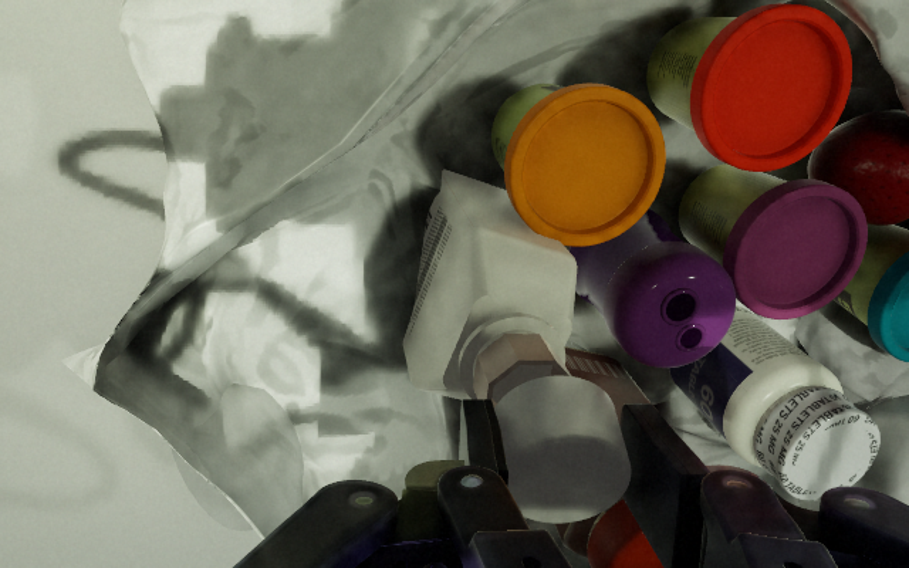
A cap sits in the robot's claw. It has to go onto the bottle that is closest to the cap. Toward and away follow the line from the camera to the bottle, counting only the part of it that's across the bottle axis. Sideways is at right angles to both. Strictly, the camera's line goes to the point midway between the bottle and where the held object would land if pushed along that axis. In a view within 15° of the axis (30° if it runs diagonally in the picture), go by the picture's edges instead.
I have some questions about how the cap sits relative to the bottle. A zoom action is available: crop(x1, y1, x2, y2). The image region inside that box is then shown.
crop(440, 300, 660, 520)
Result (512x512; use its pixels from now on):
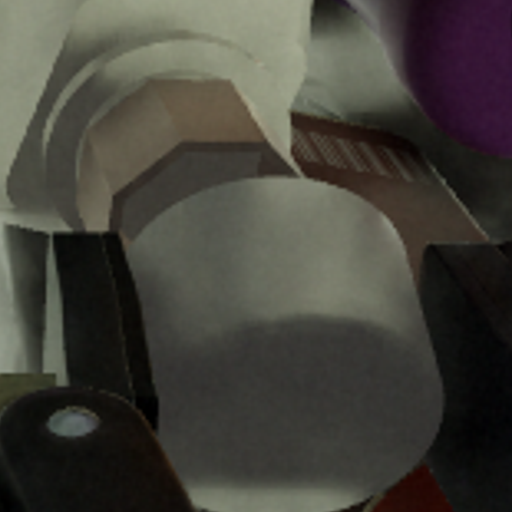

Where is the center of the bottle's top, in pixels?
[209, 234]

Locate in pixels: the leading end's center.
[261, 287]

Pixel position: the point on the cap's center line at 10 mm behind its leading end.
[276, 360]

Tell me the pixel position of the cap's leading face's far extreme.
[309, 377]

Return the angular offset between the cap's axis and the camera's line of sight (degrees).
46

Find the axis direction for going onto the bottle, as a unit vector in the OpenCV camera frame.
[-0.17, -0.40, 0.90]

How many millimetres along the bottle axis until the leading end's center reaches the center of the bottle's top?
10.9 mm

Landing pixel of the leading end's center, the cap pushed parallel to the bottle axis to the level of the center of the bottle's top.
[231, 228]

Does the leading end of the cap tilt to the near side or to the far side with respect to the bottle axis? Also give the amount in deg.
5° to the near side

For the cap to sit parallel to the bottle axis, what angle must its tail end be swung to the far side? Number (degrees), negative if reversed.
-5

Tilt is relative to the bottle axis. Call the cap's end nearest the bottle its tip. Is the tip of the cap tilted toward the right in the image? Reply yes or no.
yes
